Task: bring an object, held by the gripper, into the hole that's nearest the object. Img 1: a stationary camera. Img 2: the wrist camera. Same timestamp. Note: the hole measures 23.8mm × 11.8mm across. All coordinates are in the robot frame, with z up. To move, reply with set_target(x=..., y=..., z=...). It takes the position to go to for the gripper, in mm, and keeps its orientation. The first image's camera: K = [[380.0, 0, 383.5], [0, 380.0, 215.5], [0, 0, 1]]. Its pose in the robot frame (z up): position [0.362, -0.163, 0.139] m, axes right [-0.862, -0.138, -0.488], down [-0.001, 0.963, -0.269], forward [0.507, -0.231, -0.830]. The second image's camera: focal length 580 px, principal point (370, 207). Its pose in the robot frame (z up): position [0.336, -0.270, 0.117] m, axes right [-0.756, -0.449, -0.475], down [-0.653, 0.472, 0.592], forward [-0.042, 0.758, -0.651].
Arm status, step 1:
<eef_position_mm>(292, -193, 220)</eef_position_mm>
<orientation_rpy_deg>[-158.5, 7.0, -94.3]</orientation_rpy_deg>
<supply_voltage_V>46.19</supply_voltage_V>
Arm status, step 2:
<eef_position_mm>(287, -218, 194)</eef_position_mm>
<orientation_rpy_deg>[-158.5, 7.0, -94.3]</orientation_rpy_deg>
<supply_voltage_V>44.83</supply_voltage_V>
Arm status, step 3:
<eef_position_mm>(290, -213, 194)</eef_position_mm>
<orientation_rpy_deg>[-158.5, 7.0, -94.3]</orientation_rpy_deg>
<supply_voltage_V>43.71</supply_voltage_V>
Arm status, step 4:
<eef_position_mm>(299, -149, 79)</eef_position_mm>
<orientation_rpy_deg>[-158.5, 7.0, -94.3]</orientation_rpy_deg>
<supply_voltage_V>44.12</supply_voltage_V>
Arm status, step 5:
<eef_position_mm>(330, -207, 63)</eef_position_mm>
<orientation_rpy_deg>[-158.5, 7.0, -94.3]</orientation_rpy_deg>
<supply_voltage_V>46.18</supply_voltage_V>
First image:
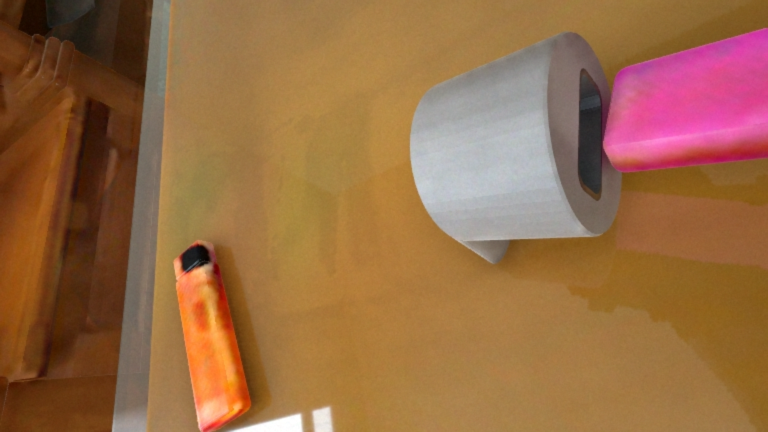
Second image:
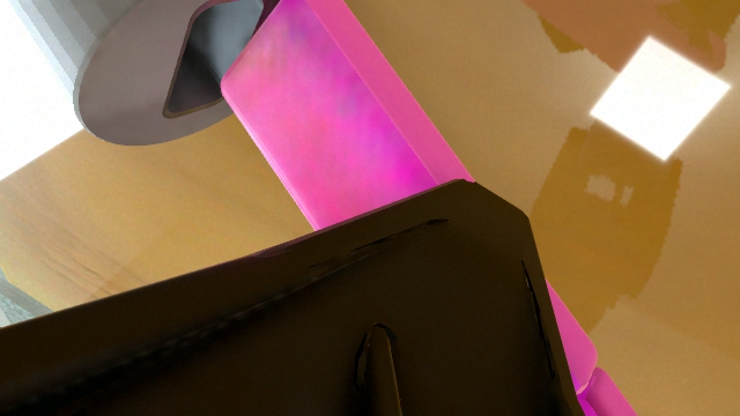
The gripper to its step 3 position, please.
set_target(x=290, y=-213, z=194)
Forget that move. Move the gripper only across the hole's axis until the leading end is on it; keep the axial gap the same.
set_target(x=332, y=-201, z=70)
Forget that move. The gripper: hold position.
set_target(x=330, y=-207, z=63)
